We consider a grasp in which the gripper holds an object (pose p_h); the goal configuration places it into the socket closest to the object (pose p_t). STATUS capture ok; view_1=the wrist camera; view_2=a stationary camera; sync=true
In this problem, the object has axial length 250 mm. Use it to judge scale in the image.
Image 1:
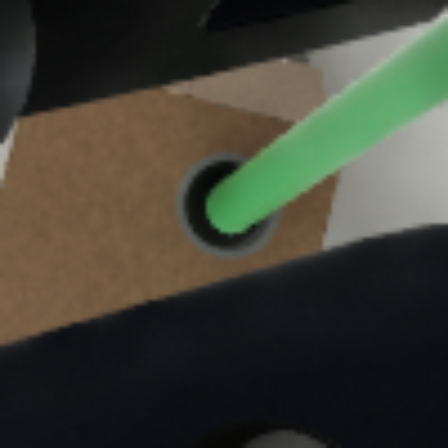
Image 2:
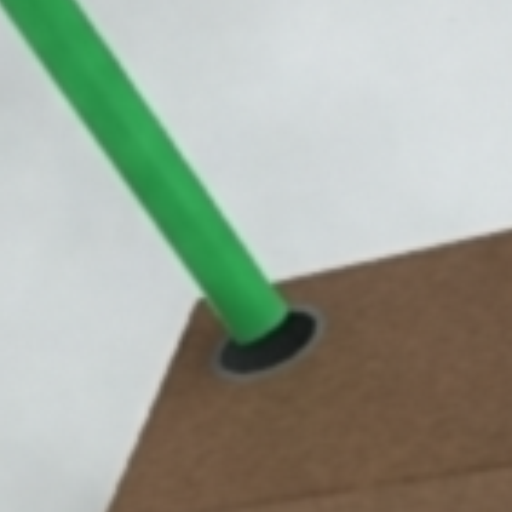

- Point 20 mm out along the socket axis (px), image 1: [242, 211]
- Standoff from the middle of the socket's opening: 2 mm
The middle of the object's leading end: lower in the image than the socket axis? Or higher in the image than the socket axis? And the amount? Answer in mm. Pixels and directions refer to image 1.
0 mm
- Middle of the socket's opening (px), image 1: [228, 205]
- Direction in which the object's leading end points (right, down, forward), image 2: [0.57, 0.75, 0.32]
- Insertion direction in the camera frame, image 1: [-0.12, 0.01, 0.99]
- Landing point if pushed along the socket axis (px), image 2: [269, 340]
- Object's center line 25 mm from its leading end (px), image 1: [278, 177]
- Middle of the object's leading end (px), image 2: [262, 325]
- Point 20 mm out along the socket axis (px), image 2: [211, 213]
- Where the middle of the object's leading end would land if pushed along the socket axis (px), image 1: [229, 207]
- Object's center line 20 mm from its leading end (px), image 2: [177, 200]
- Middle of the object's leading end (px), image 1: [230, 208]
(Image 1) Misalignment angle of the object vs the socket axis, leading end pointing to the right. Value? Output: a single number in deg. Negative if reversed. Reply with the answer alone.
-10
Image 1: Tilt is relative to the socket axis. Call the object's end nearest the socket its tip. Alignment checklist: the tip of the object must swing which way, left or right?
right
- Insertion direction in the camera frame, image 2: [0.41, 0.74, 0.54]
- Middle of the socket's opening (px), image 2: [267, 341]
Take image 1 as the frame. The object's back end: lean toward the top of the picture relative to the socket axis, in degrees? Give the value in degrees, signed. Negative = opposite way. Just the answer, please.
+12
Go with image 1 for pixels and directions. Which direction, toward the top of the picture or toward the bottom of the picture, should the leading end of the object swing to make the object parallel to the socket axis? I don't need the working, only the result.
Up
